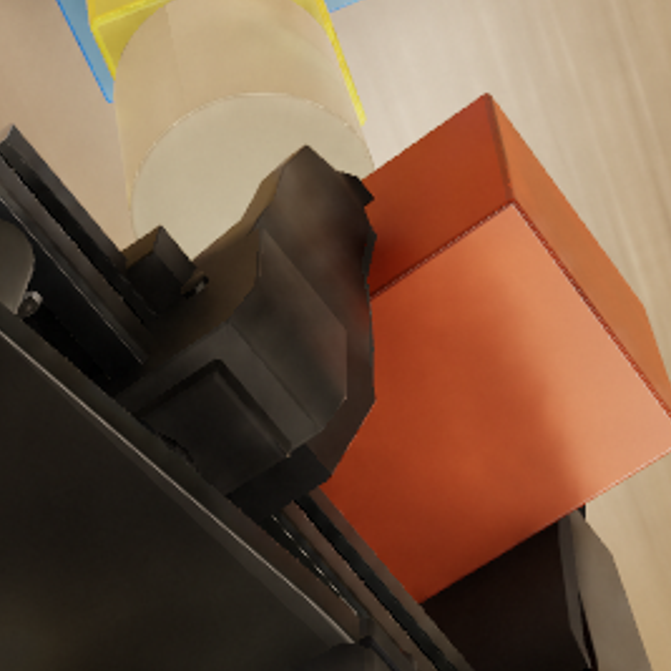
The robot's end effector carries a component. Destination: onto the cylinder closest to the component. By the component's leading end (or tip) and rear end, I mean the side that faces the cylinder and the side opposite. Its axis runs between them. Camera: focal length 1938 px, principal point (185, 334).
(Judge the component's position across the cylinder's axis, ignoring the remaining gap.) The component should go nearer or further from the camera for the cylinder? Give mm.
Nearer, 2.8 mm.

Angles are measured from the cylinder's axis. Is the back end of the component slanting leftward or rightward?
It slants leftward.

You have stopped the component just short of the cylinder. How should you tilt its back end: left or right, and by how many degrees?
Right, 6°

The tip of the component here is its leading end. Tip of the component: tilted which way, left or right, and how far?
6° to the right

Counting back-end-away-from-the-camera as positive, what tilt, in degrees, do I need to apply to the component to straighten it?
12 degrees

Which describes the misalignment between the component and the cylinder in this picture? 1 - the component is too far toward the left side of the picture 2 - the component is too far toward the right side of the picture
2
